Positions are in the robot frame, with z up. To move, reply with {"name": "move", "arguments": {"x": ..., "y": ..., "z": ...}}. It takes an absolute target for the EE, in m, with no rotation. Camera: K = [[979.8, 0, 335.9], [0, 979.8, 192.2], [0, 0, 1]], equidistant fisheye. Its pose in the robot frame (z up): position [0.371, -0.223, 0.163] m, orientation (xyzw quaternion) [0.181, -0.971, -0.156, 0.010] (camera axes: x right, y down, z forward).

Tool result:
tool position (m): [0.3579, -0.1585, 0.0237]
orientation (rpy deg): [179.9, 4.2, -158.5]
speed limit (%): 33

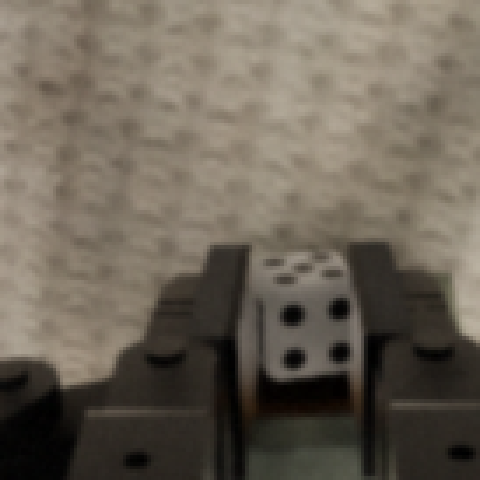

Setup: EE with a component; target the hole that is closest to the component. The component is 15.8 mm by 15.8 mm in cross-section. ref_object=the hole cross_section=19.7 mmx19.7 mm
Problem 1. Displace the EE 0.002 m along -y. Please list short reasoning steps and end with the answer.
Now at [0.3579, -0.1585, 0.0237]
Move by [0.0000, -0.0020, 0.0000]
x: 0.3579 + 0.0000 = 0.3579
y: -0.1585 - 0.0020 = -0.1605
z: 0.0237 + 0.0000 = 0.0237
Final answer: {"name": "move", "arguments": {"x": 0.3579, "y": -0.1605, "z": 0.0237}}
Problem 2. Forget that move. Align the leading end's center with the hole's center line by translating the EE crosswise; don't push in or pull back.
{"name": "move", "arguments": {"x": 0.3583, "y": -0.1583, "z": 0.0242}}
